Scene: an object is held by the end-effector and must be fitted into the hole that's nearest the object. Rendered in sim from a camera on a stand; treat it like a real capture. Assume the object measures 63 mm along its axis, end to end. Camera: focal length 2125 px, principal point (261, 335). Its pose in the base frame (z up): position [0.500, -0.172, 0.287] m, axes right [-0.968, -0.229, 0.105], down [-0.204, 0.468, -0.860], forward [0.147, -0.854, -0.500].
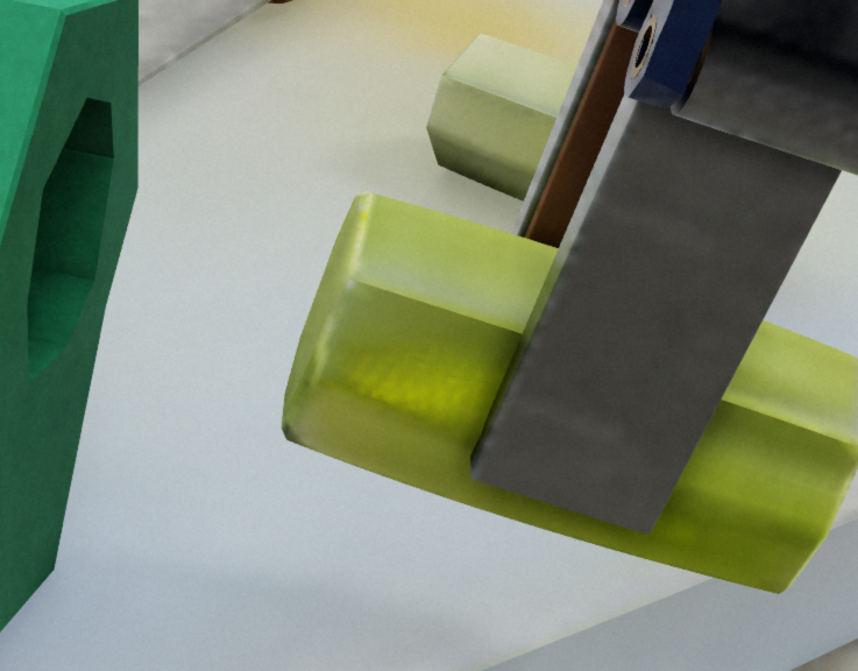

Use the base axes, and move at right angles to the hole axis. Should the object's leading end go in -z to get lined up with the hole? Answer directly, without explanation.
no
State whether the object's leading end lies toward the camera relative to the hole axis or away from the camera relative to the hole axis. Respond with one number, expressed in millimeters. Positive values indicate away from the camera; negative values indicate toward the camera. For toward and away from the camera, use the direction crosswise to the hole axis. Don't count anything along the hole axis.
1
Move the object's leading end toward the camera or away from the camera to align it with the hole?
toward
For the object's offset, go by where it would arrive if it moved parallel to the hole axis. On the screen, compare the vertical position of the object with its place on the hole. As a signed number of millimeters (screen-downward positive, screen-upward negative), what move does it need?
-2 mm
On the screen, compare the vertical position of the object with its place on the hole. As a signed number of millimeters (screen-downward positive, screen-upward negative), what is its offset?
+2 mm
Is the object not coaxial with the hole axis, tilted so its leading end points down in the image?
no
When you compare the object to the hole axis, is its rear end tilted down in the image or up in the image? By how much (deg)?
down, 7.7°
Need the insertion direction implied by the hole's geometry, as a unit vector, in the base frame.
[1.00, 0.00, 0.00]
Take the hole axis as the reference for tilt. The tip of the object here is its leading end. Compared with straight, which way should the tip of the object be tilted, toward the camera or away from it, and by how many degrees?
Away from the camera, 11.7°
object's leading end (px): (321, 302)
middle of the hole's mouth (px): (72, 231)
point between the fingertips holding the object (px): (567, 402)
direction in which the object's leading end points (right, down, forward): [-0.94, -0.33, -0.06]
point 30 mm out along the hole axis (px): (314, 281)
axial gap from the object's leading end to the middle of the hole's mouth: 31 mm
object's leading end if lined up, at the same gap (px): (323, 283)
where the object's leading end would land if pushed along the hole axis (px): (71, 250)
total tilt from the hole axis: 14.0°
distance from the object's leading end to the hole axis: 3 mm
